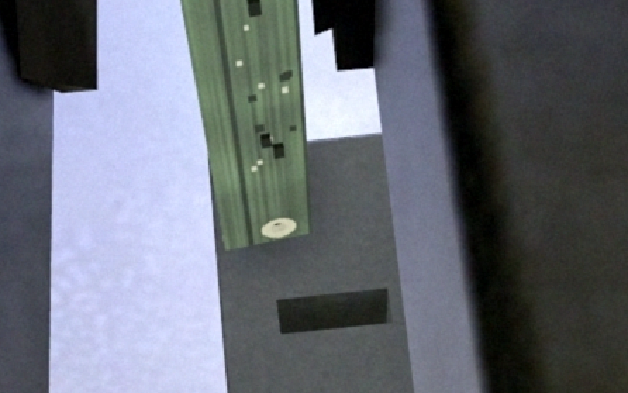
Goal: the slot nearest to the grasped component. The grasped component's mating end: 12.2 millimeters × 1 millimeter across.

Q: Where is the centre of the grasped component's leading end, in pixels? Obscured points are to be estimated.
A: [268, 238]
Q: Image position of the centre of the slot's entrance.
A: [333, 311]
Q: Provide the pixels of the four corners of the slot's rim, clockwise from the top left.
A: [275, 299], [387, 287], [392, 322], [279, 334]
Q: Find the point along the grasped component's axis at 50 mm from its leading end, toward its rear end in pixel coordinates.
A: [241, 14]
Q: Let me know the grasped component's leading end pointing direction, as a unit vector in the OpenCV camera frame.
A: [0.11, 0.49, 0.86]
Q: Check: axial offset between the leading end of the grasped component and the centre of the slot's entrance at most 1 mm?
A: no
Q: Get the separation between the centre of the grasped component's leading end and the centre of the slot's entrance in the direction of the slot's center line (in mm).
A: 23.6 mm
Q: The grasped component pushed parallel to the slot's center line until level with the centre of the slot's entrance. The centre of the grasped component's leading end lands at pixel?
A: [278, 313]
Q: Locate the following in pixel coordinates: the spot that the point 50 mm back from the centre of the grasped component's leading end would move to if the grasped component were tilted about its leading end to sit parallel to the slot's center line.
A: [238, 13]
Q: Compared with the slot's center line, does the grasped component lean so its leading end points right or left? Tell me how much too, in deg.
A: 0°
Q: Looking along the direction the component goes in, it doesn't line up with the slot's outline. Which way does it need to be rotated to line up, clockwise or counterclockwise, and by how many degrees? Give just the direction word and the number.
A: clockwise 6
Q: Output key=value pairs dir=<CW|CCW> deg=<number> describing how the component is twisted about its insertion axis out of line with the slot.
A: dir=CCW deg=6
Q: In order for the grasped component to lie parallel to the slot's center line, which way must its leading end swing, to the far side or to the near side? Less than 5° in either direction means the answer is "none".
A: none
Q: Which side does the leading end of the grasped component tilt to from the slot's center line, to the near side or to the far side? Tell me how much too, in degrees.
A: 0°
